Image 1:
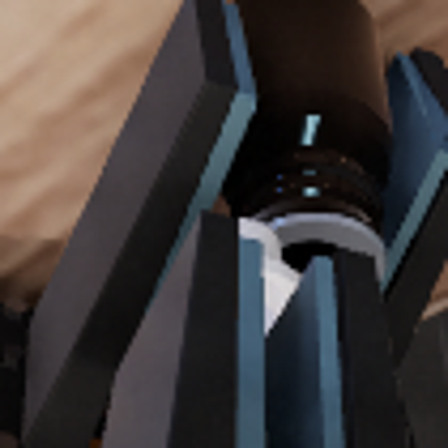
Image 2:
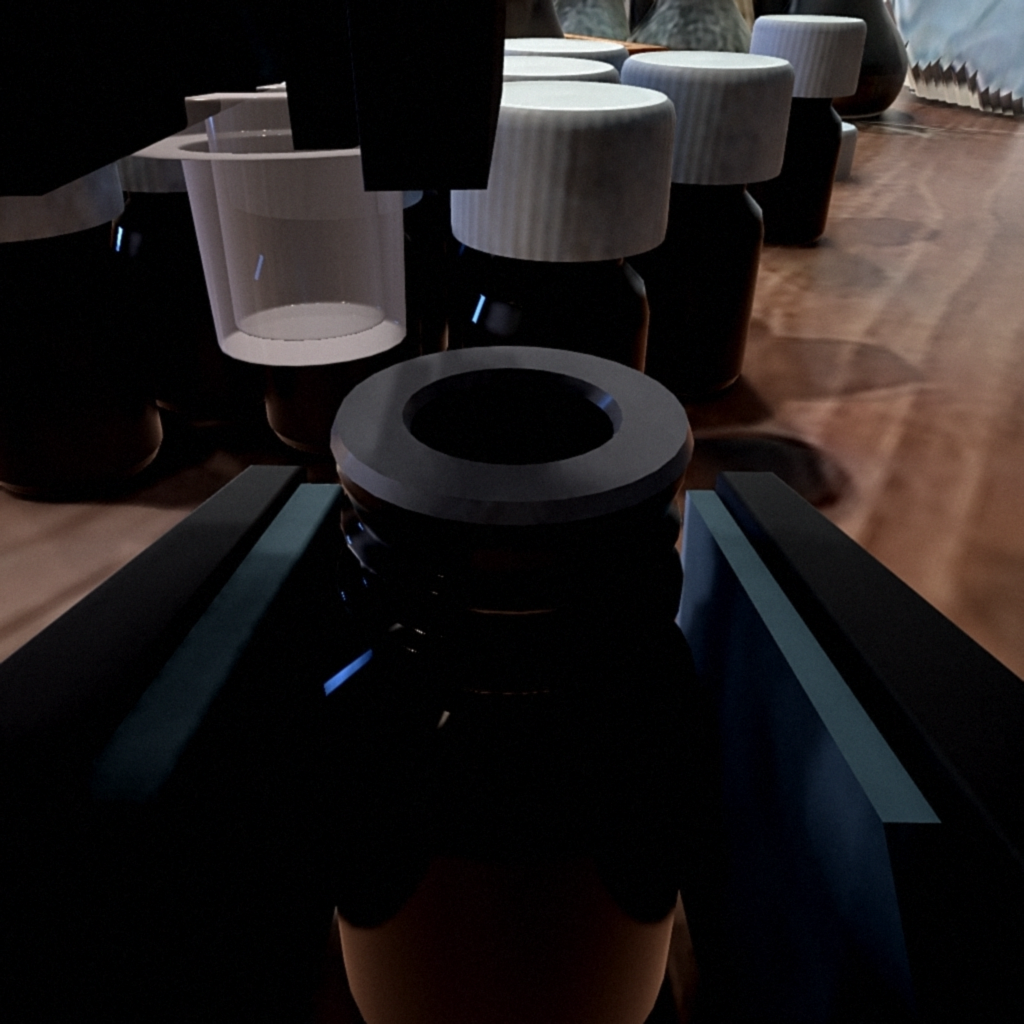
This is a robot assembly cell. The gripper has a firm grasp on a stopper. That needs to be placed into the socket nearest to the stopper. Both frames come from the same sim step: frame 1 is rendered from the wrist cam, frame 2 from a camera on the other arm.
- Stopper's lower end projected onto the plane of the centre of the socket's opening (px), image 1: x=238, y=233
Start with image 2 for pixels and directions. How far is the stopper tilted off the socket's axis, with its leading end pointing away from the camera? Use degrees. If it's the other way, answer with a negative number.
-5.3
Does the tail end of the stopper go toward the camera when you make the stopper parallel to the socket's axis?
Yes
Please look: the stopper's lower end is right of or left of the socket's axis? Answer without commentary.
Left
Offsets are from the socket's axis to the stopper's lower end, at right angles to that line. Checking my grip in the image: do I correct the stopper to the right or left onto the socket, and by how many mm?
Right, 10.4 mm
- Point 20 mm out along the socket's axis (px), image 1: x=319, y=401
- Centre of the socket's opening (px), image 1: x=310, y=271
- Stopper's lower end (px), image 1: x=238, y=249
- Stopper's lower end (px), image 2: x=314, y=338
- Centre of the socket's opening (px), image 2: x=512, y=412
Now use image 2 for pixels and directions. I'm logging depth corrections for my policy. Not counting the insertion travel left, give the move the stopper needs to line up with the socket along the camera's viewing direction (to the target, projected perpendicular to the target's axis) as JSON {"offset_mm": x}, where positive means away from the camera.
{"offset_mm": -4.6}
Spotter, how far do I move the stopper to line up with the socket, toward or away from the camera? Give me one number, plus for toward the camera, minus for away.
+4.6 mm
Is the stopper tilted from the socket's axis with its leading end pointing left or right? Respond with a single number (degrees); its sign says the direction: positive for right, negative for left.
1.0
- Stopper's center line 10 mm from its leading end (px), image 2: x=292, y=142
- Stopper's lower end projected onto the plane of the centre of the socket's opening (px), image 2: x=319, y=382
